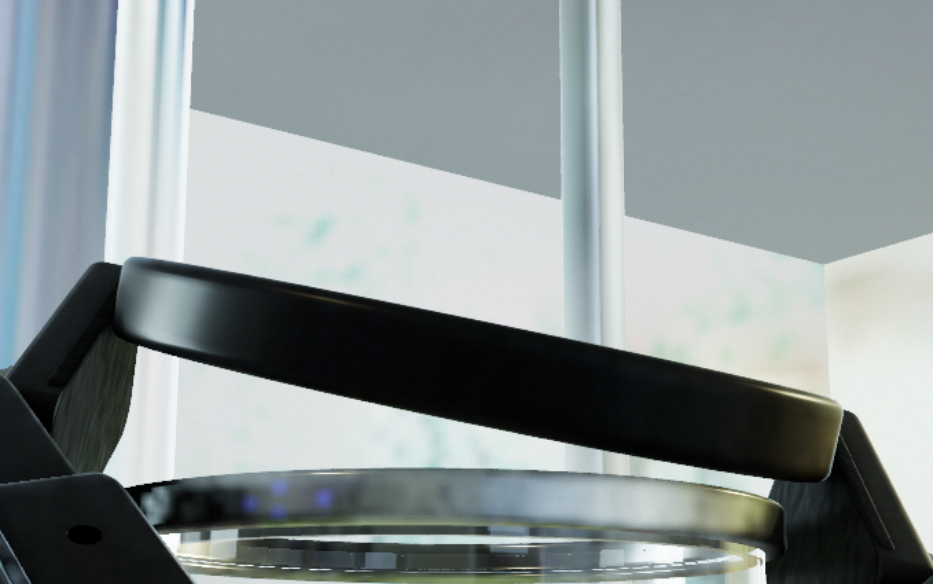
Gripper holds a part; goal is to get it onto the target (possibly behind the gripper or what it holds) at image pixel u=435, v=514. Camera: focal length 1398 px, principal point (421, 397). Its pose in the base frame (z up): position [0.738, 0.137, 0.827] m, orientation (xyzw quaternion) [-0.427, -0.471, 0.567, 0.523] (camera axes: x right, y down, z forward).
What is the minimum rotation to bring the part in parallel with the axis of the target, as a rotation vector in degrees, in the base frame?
[12, -12, 0]
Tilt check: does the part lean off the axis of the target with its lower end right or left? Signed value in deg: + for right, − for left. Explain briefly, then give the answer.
Lower end at (466, 405)
10 mm back along its center line: (483, 320)
If it were straight, that would be at (466, 321)
The difference has a component of 17.1 px right
At about 8.67 px/mm, that's 17.1 / 8.67 = 2.0 mm
Its top leans asin(2.0 / 10) = 12° that way, so its lower end points left
=> -12
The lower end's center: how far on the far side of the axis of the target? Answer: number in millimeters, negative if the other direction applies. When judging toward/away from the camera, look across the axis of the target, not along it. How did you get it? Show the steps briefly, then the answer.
Lower end at (466, 405), target at (435, 514)
Gap along the axis ≈ 12.7 mm
Pushed straight on, it lands at (465, 516)
Its miss has a component of 1.5 px farther from the camera
Scale that way ≈ 0.96 px/mm
Offset = 1.5 / 0.96 = 1.6 mm
=> 1.6
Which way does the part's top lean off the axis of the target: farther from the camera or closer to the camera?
closer
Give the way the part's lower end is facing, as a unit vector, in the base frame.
[-0.21, -0.21, -0.96]
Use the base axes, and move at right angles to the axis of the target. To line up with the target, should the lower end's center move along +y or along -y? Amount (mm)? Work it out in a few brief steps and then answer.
Move right ≈ -3.4 mm, along [-0.07, 1.00, 0.00]
Move farther from the camera ≈ -1.5 mm, along [-1.00, -0.07, 0.00]
y: -3.4 × 1.0 + -1.5 × -0.07 = -3.3 mm
=> 3.3 mm -y
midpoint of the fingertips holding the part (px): (463, 370)
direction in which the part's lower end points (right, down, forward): [-0.20, 0.98, 0.04]
